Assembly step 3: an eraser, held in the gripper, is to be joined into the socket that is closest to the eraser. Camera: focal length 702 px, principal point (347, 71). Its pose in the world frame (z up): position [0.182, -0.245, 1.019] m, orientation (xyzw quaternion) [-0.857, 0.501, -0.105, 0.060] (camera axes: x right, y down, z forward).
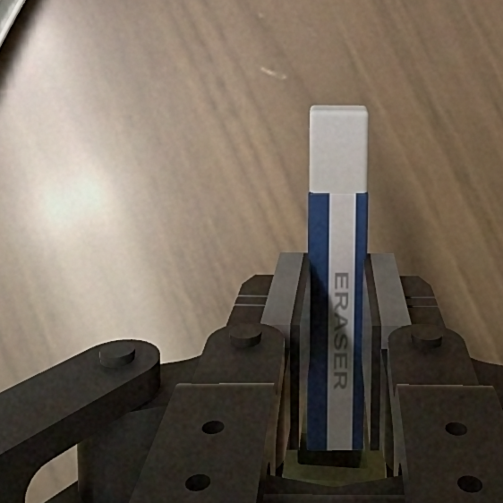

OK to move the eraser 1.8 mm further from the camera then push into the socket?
Not yet. Swing the eraser's rear end 7° to the right, pivoting on its leading end. Turn it 2° anticlockwise, as seen from its rear end. Then make that move, and guide it straight in.
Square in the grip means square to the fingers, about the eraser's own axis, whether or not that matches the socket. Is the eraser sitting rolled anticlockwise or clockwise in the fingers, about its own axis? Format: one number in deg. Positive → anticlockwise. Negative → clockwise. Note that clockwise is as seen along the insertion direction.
1
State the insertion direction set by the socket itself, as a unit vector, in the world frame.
[-0.86, -0.37, -0.35]
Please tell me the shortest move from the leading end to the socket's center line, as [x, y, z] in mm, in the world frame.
[0.6, 0.4, -1.7]
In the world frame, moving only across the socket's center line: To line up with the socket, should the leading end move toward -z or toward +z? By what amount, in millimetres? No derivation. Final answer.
1.7 mm -z
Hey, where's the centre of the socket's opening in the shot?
(331, 450)
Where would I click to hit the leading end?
(335, 440)
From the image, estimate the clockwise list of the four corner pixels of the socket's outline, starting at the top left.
(297, 432), (363, 437), (368, 469), (297, 464)
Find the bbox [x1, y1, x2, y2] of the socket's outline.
[297, 432, 368, 469]
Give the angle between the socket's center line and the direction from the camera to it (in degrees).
54
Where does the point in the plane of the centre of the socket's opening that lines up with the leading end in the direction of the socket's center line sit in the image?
(332, 456)
